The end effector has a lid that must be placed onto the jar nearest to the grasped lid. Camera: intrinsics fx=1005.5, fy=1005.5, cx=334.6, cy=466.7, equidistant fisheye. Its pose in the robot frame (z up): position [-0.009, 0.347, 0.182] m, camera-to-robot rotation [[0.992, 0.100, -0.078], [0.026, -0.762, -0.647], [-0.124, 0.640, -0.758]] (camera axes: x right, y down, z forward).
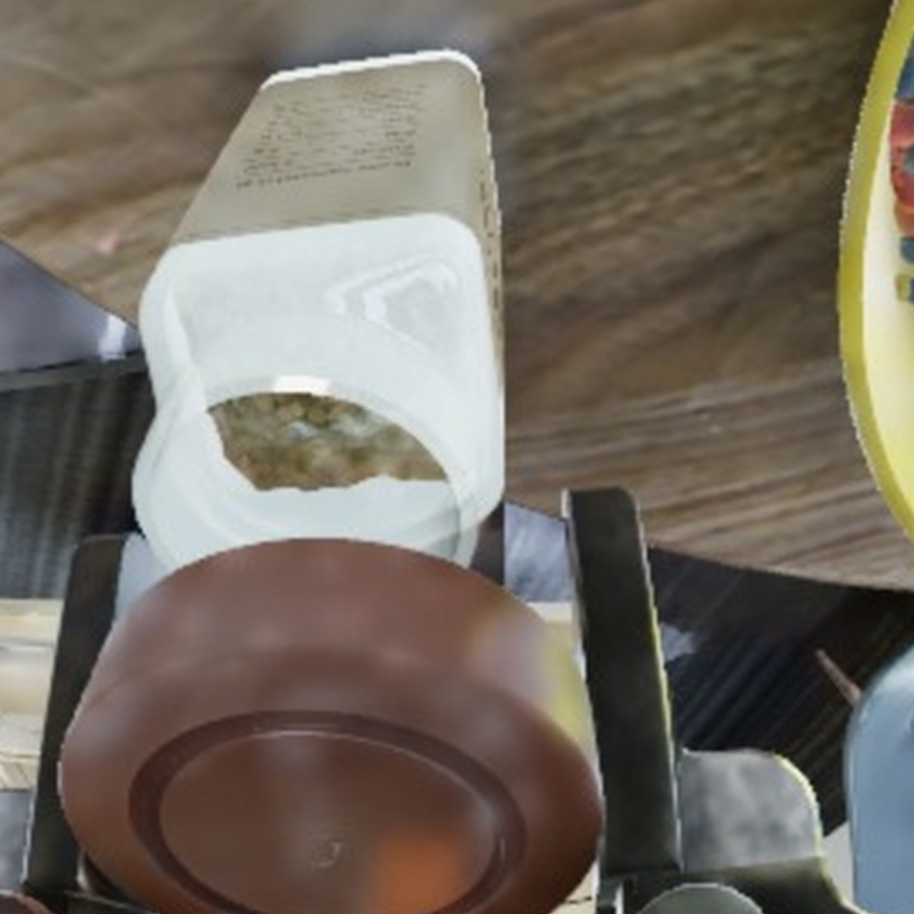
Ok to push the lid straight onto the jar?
Not yet. Tilt the lid's back end 7 degrees away from the camera, pivoting on its leading end. Move the lid 7 mm left and 2 mm away from the camera. Then slide it straight on.
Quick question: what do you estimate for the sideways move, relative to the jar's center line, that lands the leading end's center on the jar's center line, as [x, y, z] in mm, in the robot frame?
[-7.5, -1.5, 0.0]
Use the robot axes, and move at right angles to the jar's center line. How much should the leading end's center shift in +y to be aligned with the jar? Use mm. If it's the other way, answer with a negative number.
-1
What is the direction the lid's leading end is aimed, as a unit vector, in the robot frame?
[-0.02, -0.12, -0.99]
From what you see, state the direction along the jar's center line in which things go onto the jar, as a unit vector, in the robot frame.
[0.00, 0.00, -1.00]
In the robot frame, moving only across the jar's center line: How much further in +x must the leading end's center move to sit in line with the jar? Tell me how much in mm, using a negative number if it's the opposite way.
-8
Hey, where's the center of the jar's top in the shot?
(302, 520)
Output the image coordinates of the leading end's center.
(339, 731)
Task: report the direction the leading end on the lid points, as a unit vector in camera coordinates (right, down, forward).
[0.10, -0.55, 0.83]
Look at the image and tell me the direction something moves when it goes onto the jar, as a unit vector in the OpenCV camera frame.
[0.12, -0.64, 0.76]
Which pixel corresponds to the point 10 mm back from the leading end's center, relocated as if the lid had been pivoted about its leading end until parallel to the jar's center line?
(324, 828)
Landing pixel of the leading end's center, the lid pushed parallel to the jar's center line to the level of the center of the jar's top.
(371, 517)
